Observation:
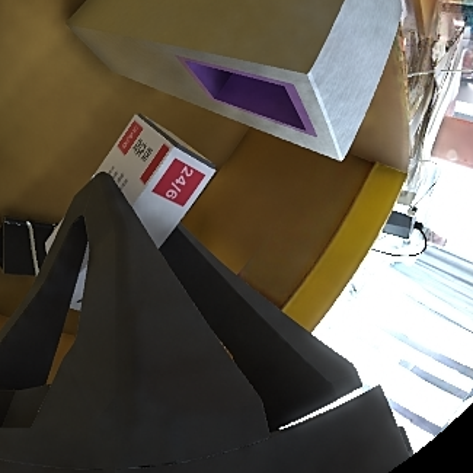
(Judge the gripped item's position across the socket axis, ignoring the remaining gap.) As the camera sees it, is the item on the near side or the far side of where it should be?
the far side
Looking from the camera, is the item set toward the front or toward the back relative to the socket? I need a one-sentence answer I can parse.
It is set toward the back.
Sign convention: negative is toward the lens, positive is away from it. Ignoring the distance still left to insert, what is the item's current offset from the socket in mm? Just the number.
17
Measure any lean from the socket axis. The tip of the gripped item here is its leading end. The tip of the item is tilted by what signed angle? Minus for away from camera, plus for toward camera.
+11°
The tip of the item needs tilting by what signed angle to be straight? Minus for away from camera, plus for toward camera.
-11°
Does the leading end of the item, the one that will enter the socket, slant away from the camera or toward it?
toward
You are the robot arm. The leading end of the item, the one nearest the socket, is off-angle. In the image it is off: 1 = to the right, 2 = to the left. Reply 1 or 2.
2
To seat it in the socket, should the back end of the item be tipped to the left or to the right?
left
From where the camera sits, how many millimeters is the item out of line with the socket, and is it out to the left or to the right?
8 mm, to the left
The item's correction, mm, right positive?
8 mm
